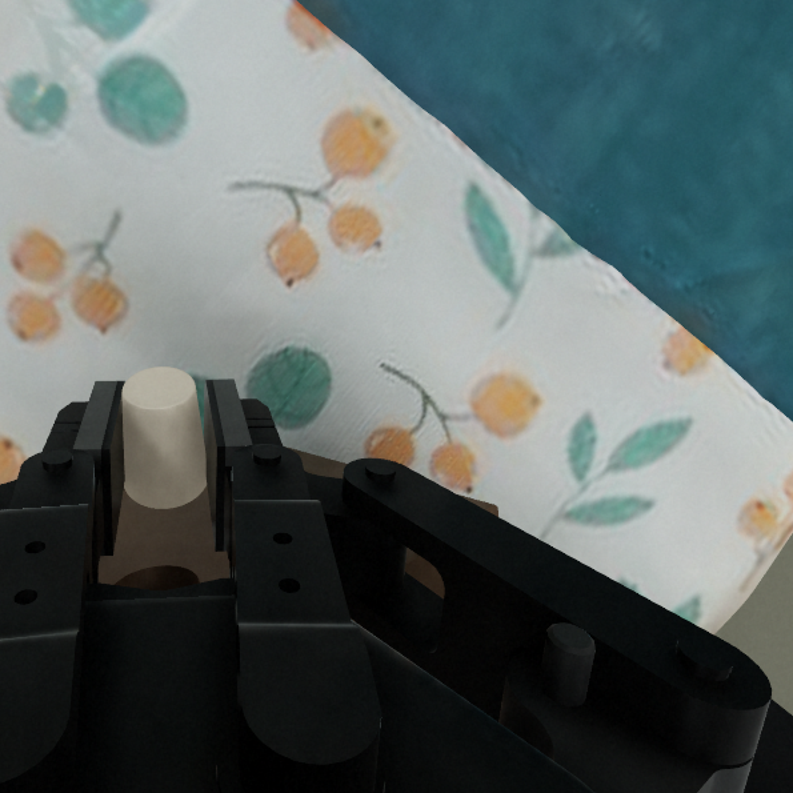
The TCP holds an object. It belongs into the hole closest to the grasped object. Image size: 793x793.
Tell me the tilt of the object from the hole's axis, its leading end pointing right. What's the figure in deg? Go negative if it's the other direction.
-1.3
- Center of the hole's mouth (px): [153, 589]
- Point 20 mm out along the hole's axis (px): [143, 510]
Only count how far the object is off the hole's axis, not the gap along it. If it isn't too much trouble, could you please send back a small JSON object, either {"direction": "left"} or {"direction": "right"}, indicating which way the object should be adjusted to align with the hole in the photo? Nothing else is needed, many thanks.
{"direction": "left"}
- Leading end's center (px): [166, 477]
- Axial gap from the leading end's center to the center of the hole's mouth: 27.0 mm
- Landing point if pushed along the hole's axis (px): [179, 584]
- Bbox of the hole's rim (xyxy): [107, 565, 199, 615]
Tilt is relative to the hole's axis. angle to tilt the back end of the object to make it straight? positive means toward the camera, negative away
-23.7°
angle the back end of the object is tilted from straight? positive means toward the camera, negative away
+23.7°
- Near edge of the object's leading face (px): [170, 509]
